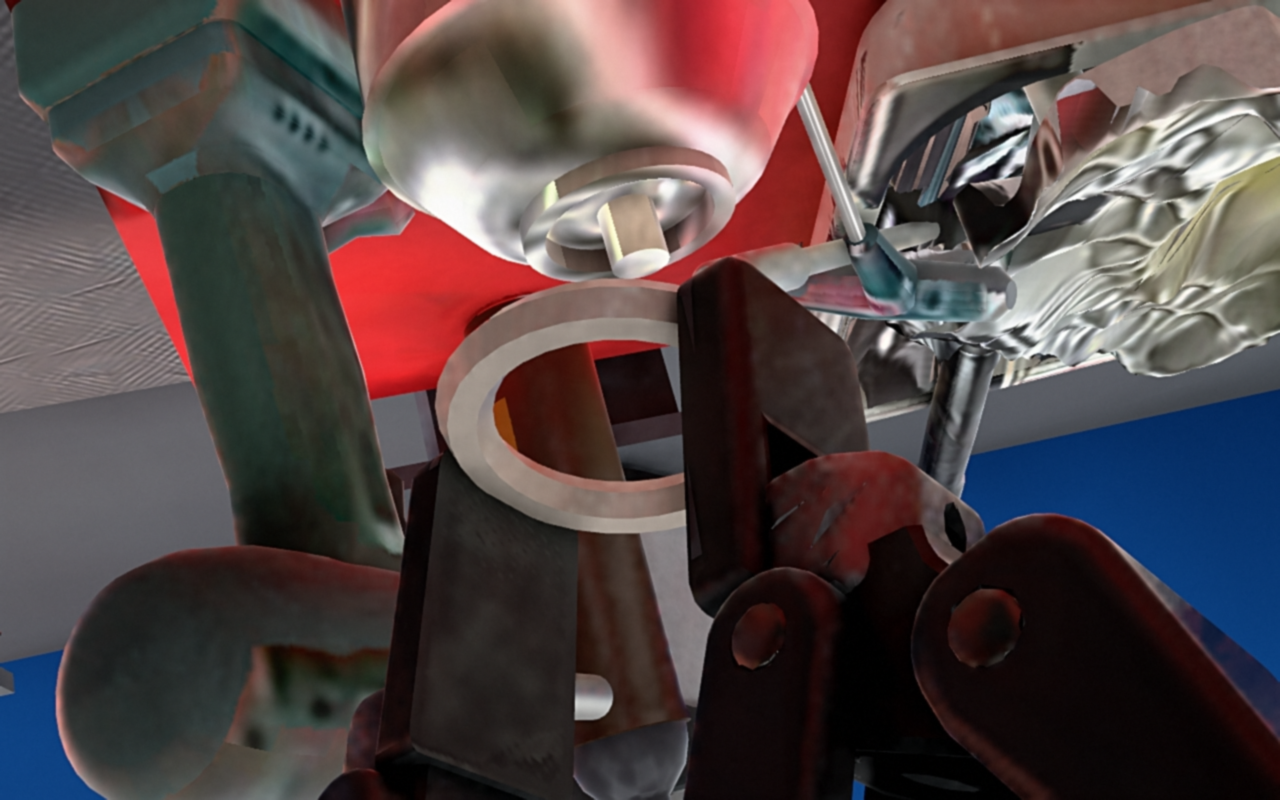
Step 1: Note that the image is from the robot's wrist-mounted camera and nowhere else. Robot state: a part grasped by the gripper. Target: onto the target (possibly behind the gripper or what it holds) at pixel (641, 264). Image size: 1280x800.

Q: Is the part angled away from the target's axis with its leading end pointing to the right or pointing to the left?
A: Right

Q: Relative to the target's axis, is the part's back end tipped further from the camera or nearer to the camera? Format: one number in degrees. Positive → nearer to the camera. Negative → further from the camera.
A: 21

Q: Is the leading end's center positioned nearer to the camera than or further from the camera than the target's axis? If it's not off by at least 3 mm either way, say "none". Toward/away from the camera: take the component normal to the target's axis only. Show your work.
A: Leading end at [620, 399], target at [641, 264]
Gap along the axis ≈ 24.8 mm
Pushed straight on, it lands at [570, 213]
Its miss has a component of 68.2 px nearer to the camera
Scale that way ≈ 3.65 px/mm
Offset = 68.2 / 3.65 = 18.7 mm
Final answer: Nearer

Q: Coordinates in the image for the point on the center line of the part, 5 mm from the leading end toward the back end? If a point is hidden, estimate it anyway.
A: [620, 433]

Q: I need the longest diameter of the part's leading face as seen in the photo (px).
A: 352 px

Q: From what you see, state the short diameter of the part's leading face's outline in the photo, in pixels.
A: 227 px

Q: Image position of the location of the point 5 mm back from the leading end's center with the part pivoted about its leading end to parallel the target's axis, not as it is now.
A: [631, 439]

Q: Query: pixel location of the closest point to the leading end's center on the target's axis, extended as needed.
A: [690, 431]
